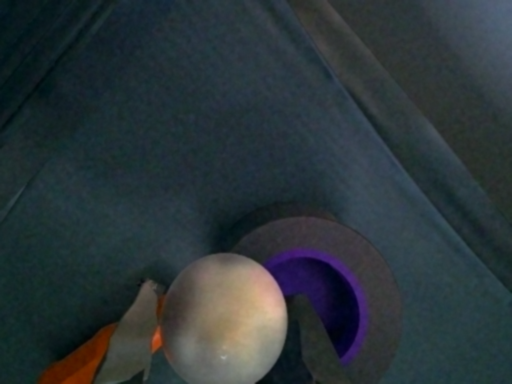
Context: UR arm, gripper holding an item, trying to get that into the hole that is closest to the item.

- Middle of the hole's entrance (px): (304, 313)
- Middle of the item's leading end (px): (225, 315)
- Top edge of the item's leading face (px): (225, 252)
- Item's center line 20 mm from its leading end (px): (221, 333)
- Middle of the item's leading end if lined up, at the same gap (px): (309, 326)

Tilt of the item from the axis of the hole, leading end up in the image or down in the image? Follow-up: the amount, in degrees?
1° up

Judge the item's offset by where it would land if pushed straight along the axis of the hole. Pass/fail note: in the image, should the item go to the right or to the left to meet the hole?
To the right

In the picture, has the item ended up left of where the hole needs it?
Yes

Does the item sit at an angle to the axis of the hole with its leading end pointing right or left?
Left

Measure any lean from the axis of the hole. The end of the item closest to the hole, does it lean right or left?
It leans left.

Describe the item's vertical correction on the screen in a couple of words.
Move it down

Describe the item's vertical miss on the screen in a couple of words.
Too far up
